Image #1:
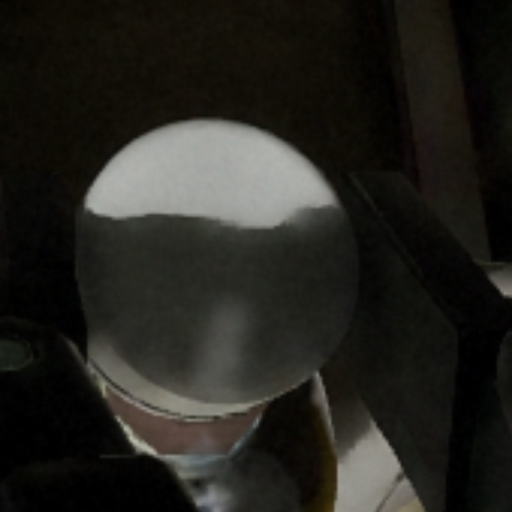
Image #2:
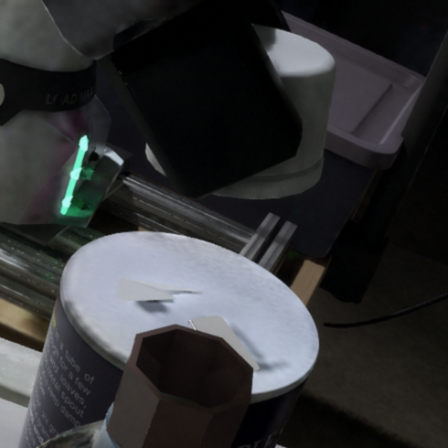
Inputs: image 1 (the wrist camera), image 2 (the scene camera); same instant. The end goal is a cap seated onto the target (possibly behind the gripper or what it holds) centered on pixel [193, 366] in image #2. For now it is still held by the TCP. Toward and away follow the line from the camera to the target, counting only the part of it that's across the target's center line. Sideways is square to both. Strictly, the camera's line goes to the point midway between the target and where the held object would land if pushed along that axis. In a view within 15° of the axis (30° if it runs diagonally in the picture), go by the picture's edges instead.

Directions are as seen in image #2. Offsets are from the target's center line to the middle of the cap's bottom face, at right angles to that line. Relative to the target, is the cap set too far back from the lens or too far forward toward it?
Too far back from the lens, 8.4 mm.
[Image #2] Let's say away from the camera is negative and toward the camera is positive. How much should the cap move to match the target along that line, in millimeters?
+8.4 mm
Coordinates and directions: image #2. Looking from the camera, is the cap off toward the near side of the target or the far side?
Far side
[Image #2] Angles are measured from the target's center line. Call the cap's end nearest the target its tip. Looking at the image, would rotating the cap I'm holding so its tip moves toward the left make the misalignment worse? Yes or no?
No
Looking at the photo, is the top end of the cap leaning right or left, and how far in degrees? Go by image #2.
Left, 12°
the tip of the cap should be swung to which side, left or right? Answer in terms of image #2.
left
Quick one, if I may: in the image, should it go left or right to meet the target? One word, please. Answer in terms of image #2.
right
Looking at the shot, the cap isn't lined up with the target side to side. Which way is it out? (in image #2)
Left
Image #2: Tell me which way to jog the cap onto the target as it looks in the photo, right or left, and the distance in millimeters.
Right, 6.0 millimeters
